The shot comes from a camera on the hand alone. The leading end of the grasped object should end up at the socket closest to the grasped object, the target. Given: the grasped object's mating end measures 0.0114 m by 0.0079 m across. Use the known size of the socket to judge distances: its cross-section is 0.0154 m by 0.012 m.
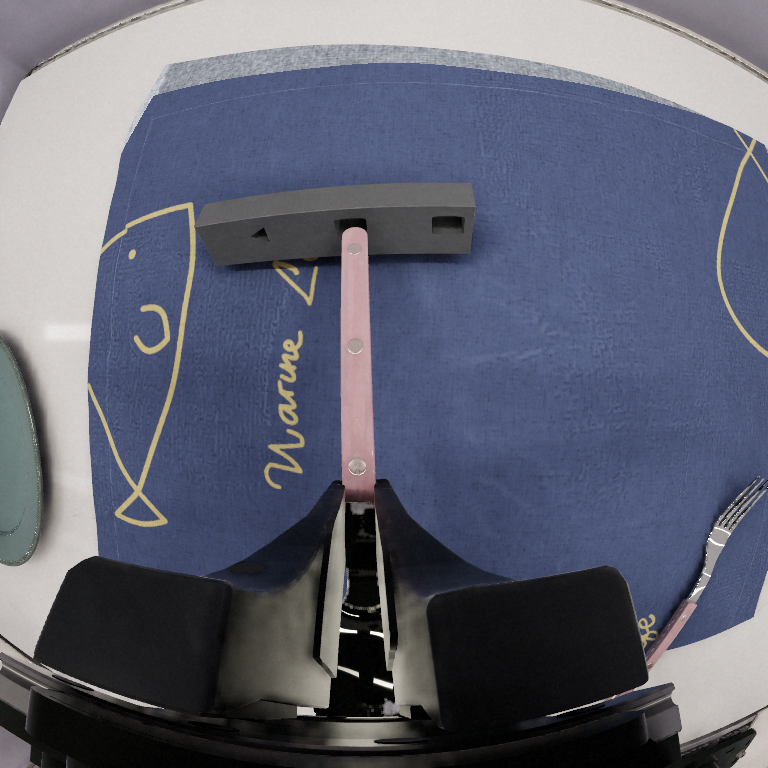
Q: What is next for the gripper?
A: Tilt the grasped object's tail end 6 degrees left and 7 degrees closer to the camera, pivoting on its leading end. Turn it 6 degrees counterclockwise, as seen from its tail end. Shift the grasped object 2.1 mm left and 6.4 mm farther from the camera. Then slide it straight in.
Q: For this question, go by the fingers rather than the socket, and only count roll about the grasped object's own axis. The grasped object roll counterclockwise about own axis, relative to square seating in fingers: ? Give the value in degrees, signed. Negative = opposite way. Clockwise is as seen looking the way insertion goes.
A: 0
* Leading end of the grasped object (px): (355, 231)
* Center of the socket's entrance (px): (351, 227)
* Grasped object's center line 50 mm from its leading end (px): (355, 328)
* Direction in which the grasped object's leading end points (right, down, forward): [-0.04, -0.95, 0.31]
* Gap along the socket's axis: 9.4 mm
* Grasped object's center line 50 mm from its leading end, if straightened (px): (344, 320)
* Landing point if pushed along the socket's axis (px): (356, 218)
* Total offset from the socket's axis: 6.7 mm
